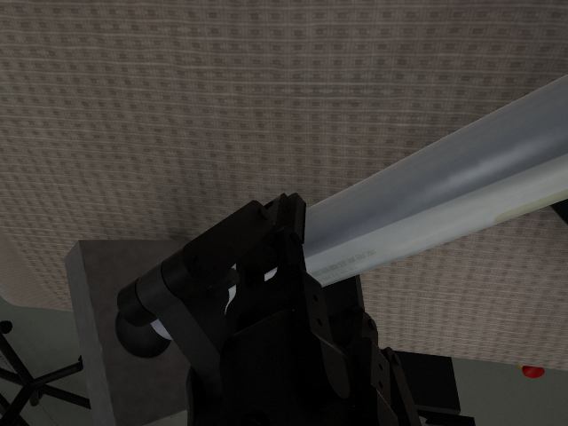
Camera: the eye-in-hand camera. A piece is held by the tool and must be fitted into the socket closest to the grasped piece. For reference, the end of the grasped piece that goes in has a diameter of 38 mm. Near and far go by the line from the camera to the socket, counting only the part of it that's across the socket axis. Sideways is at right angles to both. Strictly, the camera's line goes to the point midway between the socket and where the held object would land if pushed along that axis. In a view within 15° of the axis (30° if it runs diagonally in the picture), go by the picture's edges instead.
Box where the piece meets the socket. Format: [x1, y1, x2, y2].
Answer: [90, 240, 220, 370]
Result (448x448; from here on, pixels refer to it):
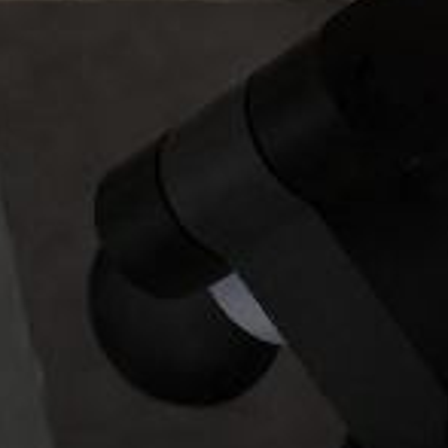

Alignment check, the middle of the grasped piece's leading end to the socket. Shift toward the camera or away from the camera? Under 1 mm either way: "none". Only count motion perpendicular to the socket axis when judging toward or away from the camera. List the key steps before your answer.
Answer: Leading end at x=281, y=241, socket at x=191, y=300
Gap along the axis ≈ 17.8 mm
Pushed straight in, it lands at x=234, y=278
Its miss has a component of 47.1 px away from the camera
Scale that way ≈ 4.77 px/mm
Offset = 47.1 / 4.77 = 9.9 mm
Final answer: toward
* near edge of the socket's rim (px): x=110, y=363
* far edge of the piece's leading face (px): x=345, y=190
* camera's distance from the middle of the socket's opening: 28.5 cm
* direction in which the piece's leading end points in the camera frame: [-0.75, 0.39, 0.54]
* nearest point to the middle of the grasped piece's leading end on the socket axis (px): x=238, y=262
